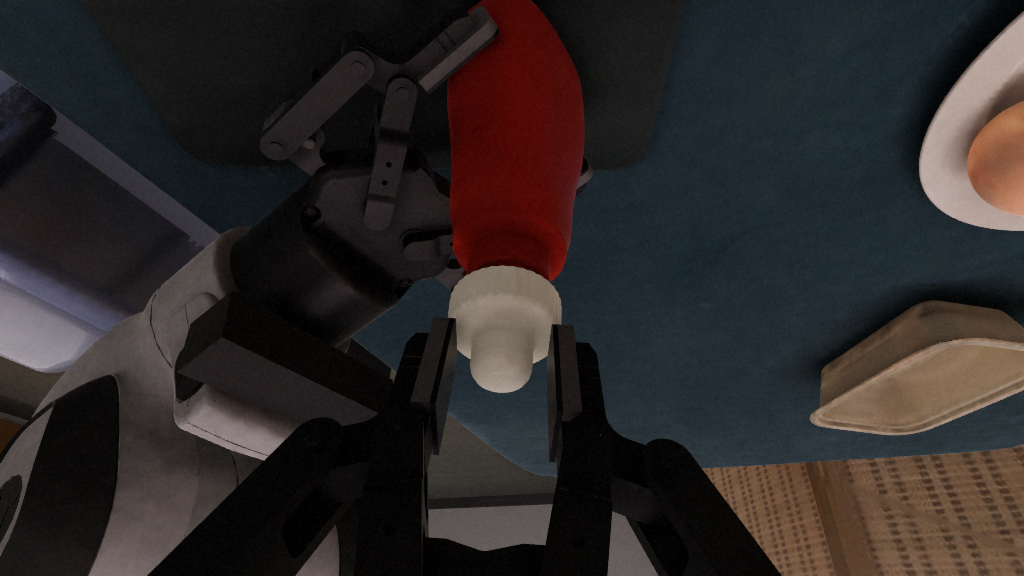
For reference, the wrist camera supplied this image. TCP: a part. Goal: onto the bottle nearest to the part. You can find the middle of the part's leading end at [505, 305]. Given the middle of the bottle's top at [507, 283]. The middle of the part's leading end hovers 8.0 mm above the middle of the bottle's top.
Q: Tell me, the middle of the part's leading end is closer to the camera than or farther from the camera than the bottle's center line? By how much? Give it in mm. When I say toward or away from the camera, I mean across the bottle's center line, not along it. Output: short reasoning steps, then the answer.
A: Leading end at [505, 305], bottle at [507, 283]
Gap along the axis ≈ 8.0 mm
Pushed straight on, it lands at [507, 287]
Its miss has a component of 3.4 px farther from the camera
Scale that way ≈ 1.64 px/mm
Offset = 3.4 / 1.64 = 2.1 mm
Answer: 2.1 mm farther
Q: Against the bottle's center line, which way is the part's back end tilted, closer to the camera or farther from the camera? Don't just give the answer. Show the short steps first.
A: If it were straight, the part would be seen about 57° from end-on
It's seen about 47° from end-on
Its back end leans 57 - 47 = 10° closer to the camera, so its leading end points farther from the camera
Answer: Closer
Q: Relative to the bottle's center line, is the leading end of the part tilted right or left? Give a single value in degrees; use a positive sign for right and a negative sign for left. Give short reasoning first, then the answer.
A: Leading end at [505, 305]
30 mm back along its center line: [500, 377]
If it were straight, that would be at [499, 385]
The difference has a component of 0.1 px right
At about 3.22 px/mm, that's 0.1 / 3.22 = 0.0 mm
Its back end leans asin(0.0 / 30) = 0° that way
Answer: 0
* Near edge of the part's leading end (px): [508, 264]
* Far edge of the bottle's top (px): [505, 307]
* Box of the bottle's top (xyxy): [465, 256, 550, 307]
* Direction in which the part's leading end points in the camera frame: [0.04, -0.71, 0.70]
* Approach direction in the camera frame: [0.05, -0.81, 0.58]
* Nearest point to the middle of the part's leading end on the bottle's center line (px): [506, 302]
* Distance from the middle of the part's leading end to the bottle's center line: 2.1 mm
